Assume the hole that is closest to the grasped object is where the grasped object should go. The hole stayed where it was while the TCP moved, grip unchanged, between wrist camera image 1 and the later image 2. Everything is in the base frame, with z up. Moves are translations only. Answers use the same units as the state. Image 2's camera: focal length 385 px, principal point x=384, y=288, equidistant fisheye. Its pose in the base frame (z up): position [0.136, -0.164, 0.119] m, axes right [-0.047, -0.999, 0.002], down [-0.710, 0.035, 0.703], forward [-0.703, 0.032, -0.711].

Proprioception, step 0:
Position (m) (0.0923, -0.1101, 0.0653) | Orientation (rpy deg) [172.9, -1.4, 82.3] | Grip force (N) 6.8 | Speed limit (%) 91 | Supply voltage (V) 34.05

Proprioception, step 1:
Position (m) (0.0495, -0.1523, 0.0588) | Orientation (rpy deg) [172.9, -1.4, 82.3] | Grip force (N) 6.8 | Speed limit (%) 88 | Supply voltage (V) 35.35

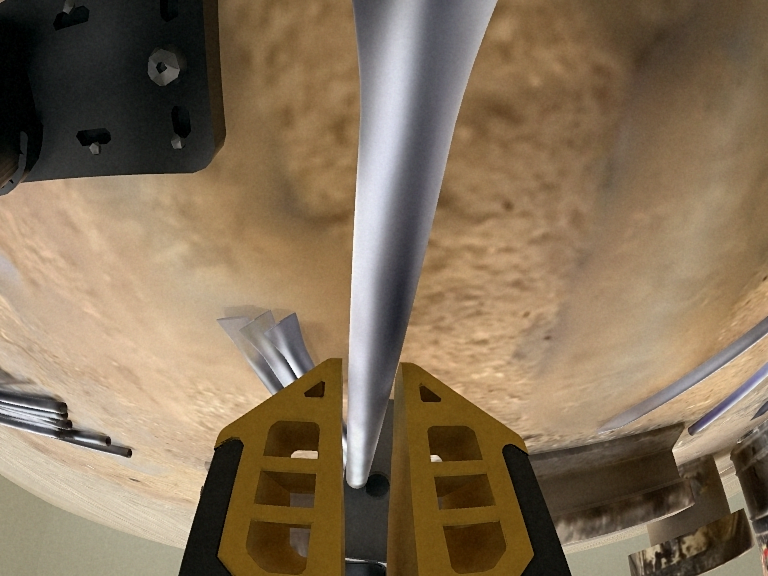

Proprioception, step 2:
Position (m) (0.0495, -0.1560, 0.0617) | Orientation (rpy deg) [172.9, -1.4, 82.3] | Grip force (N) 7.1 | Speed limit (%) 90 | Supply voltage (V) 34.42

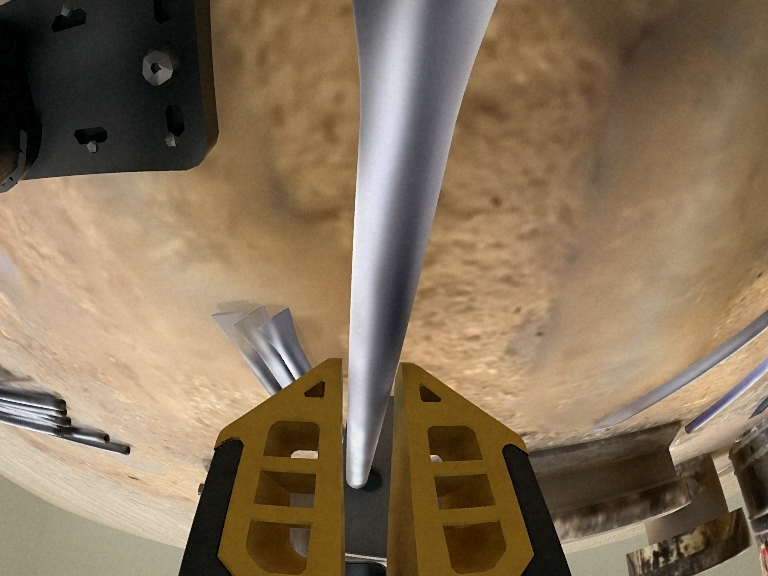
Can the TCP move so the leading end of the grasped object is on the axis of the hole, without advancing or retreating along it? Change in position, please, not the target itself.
(0.0000, -0.0069, 0.0008)
